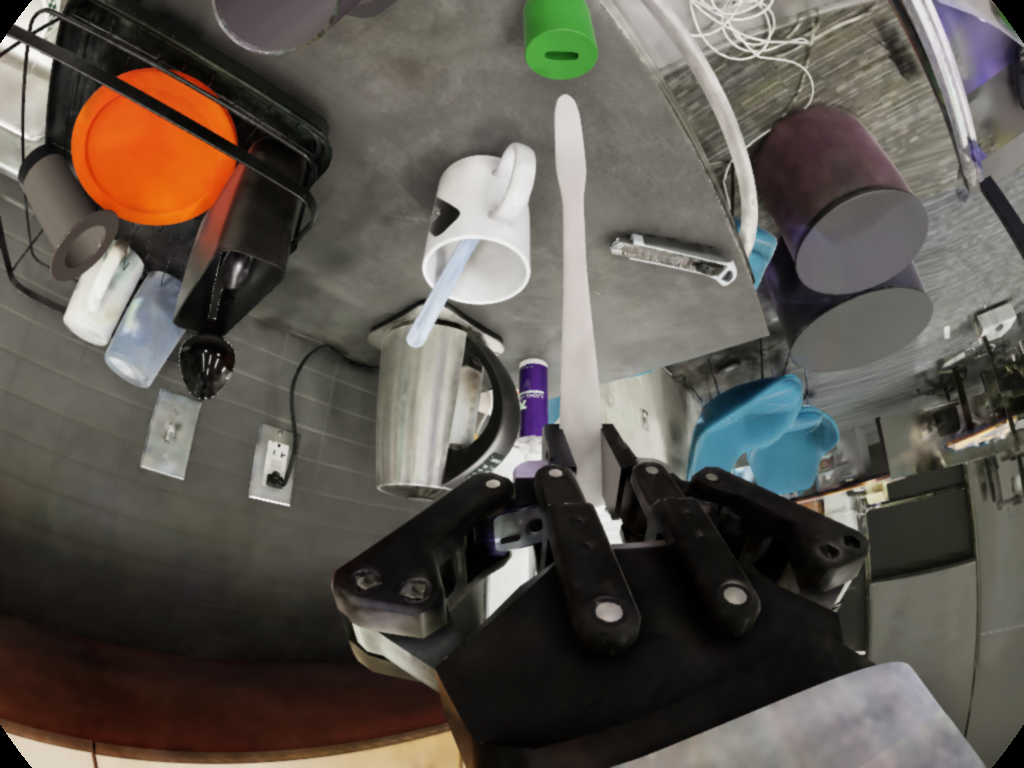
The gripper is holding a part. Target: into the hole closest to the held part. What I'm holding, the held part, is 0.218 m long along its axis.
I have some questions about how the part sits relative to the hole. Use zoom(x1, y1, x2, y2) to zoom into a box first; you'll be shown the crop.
zoom(480, 10, 640, 170)
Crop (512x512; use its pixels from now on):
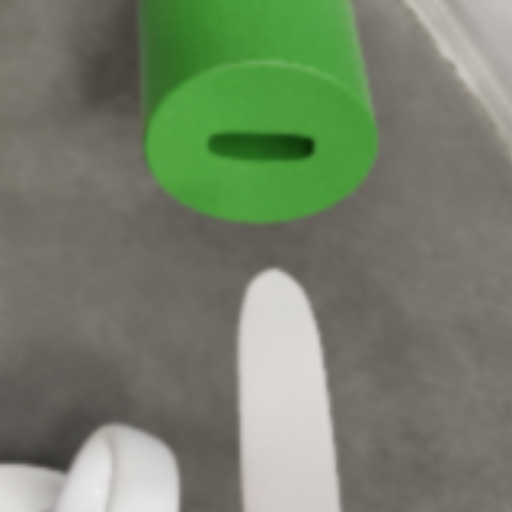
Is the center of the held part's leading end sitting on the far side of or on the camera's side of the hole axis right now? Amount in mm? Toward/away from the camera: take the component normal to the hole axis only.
far side, 4.3 mm
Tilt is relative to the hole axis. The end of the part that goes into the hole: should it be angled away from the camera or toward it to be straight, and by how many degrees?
Toward the camera, 9°
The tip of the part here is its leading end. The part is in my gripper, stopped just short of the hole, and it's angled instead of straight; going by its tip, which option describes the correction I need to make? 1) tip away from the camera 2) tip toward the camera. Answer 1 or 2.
2
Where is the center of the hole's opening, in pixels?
(261,147)
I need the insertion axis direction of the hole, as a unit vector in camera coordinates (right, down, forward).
[0.00, -1.00, 0.09]
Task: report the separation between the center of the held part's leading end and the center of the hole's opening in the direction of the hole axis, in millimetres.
32.4 mm
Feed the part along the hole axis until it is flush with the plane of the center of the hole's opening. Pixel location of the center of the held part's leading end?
(262,162)
